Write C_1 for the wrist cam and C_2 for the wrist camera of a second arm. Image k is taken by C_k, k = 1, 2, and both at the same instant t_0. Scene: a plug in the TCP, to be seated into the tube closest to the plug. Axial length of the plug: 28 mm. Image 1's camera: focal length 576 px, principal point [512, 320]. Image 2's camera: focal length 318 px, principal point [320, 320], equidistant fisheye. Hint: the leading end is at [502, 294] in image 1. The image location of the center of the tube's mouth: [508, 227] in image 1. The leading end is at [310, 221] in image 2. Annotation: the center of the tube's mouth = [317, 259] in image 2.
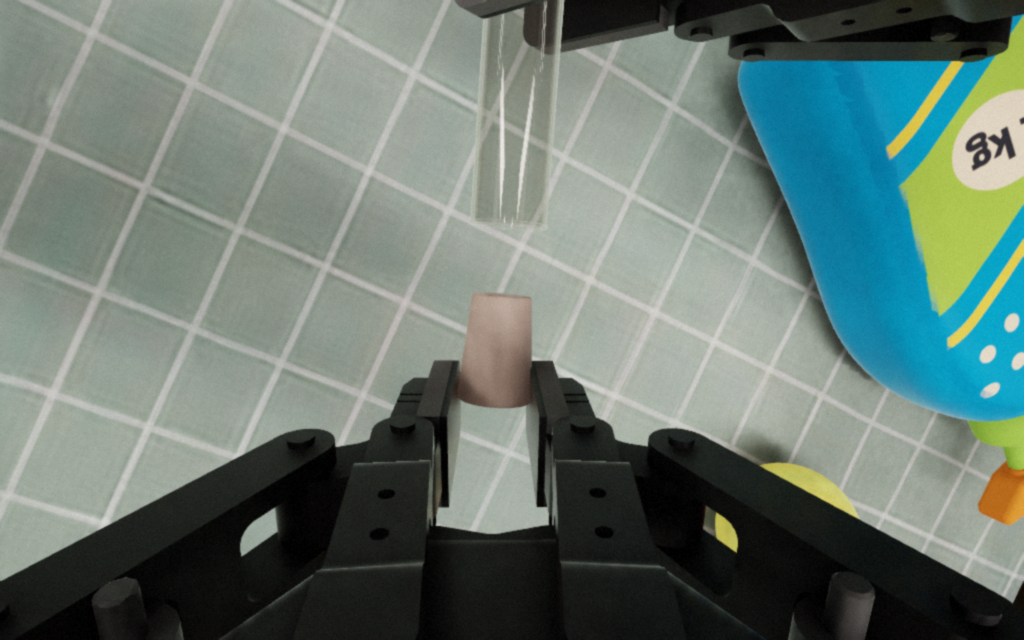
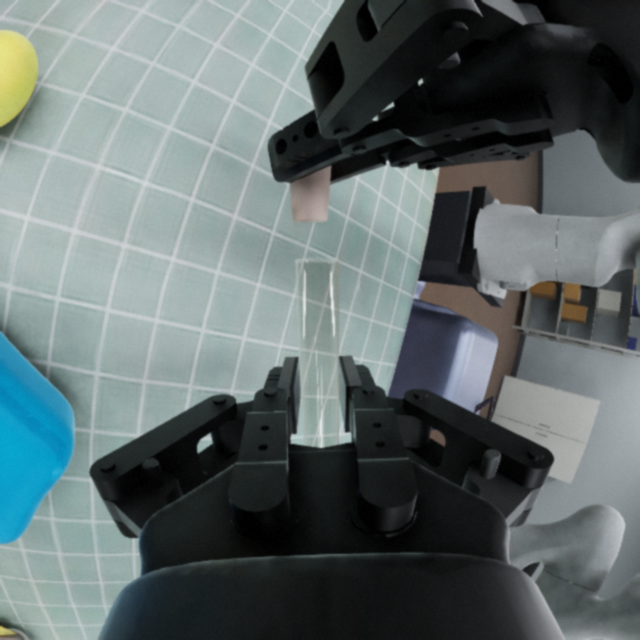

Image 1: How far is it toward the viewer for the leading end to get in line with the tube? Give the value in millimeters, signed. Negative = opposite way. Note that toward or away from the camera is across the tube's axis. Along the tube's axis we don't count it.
4
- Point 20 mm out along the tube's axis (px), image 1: [502, 307]
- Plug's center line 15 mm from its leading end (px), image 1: [497, 352]
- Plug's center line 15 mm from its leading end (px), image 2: [309, 188]
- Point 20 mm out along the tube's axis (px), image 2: [316, 214]
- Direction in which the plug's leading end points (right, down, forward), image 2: [0.01, 0.97, 0.24]
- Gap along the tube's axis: 17 mm
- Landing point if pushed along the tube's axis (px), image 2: [310, 258]
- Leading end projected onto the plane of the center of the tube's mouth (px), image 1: [506, 228]
